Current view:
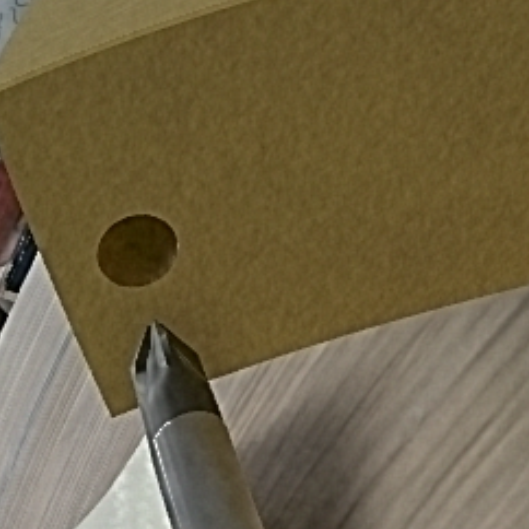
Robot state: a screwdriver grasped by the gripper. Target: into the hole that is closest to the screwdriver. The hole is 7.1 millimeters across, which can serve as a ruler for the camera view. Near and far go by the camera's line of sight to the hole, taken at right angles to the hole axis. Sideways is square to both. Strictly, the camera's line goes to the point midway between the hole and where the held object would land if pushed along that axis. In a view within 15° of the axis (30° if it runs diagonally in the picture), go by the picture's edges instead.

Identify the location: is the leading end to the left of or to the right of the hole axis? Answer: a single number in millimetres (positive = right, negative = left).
2.0

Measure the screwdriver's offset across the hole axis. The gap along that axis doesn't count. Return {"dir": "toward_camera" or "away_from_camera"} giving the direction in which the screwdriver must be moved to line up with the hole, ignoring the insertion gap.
{"dir": "toward_camera"}

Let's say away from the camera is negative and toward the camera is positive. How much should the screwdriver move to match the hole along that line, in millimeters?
+4.5 mm

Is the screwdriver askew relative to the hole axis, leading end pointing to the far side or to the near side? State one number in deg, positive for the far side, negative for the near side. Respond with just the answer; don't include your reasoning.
-6

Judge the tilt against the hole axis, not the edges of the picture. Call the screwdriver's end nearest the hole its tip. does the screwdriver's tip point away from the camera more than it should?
no

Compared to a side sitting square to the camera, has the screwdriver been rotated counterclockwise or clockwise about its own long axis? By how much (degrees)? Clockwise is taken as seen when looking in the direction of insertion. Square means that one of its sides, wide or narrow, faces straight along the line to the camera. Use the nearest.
32° counterclockwise

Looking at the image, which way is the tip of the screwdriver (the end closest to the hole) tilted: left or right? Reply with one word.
left

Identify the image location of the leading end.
(154, 326)

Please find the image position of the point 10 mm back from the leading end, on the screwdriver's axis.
(176, 399)

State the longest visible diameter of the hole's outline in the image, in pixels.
83

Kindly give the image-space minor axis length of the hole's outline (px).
71

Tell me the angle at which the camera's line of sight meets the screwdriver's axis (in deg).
38

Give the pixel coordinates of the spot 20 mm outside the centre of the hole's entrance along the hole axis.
(125, 378)

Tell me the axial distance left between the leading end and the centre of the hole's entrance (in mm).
5.1

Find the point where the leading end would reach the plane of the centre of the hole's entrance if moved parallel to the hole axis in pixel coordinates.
(156, 296)
